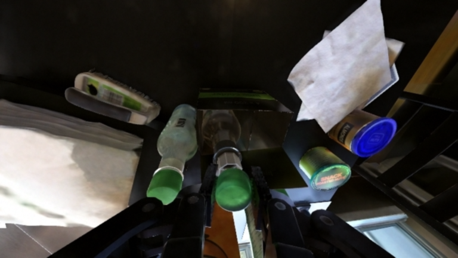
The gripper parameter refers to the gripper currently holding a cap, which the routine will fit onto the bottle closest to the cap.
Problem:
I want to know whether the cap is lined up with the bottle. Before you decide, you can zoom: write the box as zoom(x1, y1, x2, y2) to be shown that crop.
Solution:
zoom(180, 120, 280, 220)
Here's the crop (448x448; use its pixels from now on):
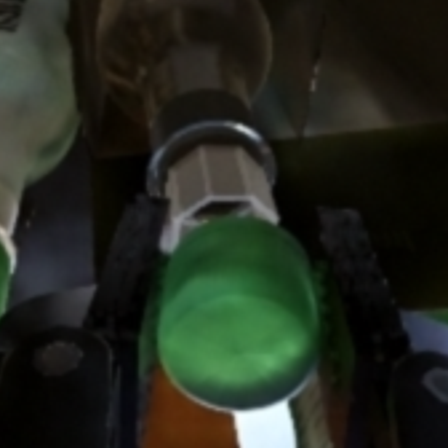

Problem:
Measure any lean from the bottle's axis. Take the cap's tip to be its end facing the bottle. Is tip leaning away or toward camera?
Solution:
away

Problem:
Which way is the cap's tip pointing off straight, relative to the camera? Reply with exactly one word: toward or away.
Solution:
away

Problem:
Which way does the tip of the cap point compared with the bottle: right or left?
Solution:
Right

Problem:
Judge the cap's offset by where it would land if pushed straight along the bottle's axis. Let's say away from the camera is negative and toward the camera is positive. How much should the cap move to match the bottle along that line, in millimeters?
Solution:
+5.1 mm

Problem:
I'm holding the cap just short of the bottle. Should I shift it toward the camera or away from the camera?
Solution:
I should shift it toward the camera.

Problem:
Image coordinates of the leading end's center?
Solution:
[239, 277]

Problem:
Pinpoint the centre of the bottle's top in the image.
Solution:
[224, 235]

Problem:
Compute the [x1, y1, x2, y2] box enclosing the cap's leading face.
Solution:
[167, 214, 311, 336]

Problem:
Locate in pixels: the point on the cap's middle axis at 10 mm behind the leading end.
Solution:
[239, 319]

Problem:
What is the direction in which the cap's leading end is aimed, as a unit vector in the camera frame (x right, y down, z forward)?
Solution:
[0.03, -0.30, 0.95]

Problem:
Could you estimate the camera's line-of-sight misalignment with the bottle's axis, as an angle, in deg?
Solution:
47

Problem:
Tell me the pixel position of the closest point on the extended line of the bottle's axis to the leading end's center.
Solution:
[229, 259]

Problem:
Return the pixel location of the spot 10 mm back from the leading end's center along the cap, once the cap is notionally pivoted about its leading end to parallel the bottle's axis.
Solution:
[250, 327]

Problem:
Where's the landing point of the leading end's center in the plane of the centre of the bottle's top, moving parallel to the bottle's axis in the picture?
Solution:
[233, 253]
